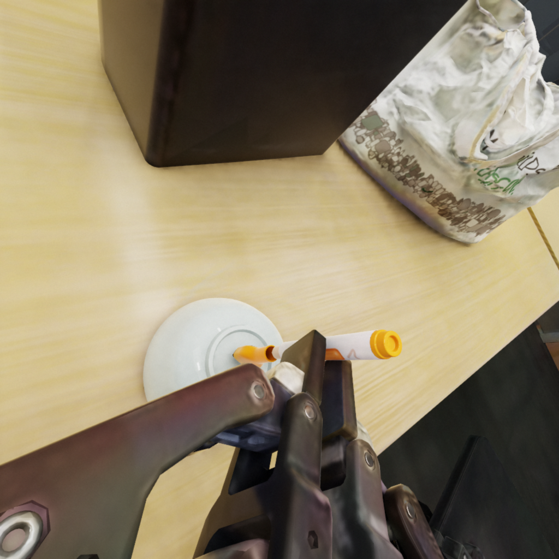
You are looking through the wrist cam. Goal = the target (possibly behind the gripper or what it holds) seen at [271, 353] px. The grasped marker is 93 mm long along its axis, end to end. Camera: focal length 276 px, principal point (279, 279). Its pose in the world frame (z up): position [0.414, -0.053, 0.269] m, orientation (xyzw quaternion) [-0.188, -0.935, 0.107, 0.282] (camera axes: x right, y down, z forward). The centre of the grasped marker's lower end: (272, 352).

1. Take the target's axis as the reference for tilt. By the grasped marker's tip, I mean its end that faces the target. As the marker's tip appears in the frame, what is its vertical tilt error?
Tip tilted up

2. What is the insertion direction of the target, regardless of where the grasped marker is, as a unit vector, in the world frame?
[0.00, 0.00, -1.00]

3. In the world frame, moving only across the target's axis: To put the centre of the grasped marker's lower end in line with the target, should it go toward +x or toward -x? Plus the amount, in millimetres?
0.0 mm

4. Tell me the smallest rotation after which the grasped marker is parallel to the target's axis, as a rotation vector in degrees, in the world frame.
[2, -3, 0]

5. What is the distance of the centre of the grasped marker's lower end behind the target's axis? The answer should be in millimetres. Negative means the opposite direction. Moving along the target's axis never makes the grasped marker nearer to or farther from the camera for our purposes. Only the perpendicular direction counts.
-0.1

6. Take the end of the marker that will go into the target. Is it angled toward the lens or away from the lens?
Away from the lens

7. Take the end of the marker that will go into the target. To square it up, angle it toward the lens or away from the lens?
Toward the lens
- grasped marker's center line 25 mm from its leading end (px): (292, 351)
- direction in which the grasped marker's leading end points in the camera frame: [-0.46, 0.25, 0.85]
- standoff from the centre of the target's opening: 1.4 mm
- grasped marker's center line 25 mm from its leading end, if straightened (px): (294, 348)
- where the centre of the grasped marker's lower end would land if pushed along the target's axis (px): (271, 352)
